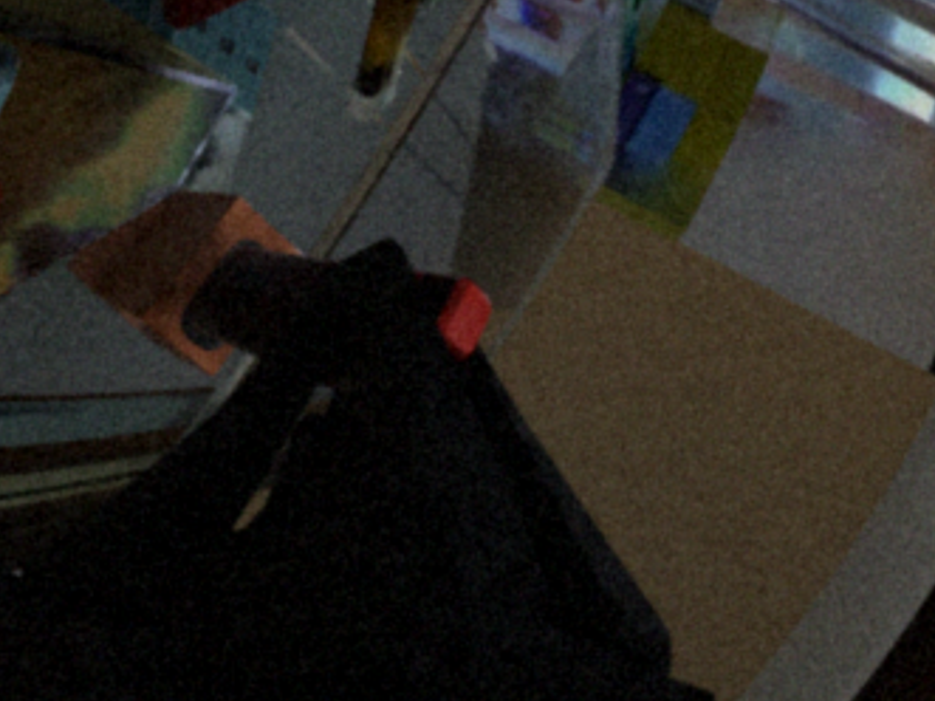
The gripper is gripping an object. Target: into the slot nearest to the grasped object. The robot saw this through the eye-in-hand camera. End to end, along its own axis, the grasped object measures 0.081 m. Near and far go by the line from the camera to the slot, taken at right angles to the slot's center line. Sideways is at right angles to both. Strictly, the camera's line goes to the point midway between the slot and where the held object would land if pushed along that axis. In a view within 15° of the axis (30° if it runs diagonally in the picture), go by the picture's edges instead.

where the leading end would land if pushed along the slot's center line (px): (204, 282)
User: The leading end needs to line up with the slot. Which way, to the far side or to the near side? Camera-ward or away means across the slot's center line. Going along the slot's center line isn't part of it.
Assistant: far side
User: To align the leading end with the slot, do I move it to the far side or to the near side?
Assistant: far side
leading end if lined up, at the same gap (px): (248, 301)
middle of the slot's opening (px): (229, 294)
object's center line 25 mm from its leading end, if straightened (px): (274, 305)
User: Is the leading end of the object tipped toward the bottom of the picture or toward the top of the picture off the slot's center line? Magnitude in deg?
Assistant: 0°
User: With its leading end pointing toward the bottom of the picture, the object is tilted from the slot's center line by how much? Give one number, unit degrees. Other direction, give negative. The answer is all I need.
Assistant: 0
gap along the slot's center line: 10.5 mm
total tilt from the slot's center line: 0°
